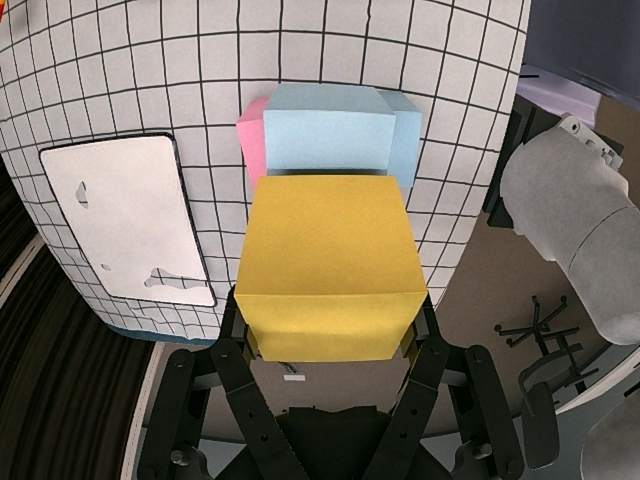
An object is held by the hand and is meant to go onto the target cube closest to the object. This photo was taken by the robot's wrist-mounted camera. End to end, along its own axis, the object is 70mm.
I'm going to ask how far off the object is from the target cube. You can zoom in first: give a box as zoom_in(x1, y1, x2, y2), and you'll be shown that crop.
zoom_in(140, 30, 490, 380)
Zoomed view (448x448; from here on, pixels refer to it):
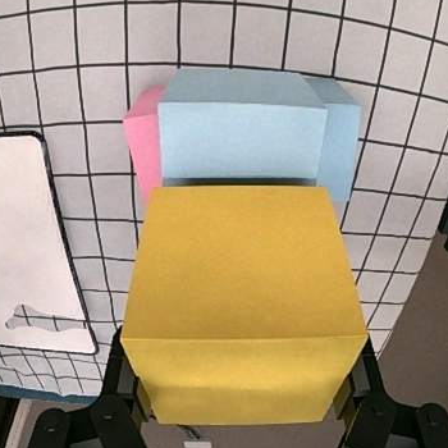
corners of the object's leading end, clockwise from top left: (151, 186), (326, 185), (303, 294), (171, 295)
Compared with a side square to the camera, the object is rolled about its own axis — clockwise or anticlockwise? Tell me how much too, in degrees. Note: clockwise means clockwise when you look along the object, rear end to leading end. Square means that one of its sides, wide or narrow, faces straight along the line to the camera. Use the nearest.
clockwise, 2°
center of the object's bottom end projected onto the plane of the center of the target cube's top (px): (237, 229)
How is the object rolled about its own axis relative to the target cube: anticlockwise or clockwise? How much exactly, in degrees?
anticlockwise, 2°
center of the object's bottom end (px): (238, 247)
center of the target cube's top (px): (240, 179)
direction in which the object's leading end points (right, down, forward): [-0.01, -0.75, 0.67]
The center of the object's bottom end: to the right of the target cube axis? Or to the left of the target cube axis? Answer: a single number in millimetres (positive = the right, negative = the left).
-2.5
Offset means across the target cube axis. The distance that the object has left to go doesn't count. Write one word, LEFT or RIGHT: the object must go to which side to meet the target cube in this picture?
RIGHT
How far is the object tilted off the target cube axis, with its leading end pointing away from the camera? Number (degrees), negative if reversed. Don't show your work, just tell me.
-7
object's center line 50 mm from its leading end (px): (241, 343)
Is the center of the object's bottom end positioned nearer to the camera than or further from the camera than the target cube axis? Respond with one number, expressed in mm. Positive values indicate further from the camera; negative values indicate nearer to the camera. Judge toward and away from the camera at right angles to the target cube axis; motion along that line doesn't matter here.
27.2
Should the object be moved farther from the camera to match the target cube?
No
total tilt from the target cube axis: 7°
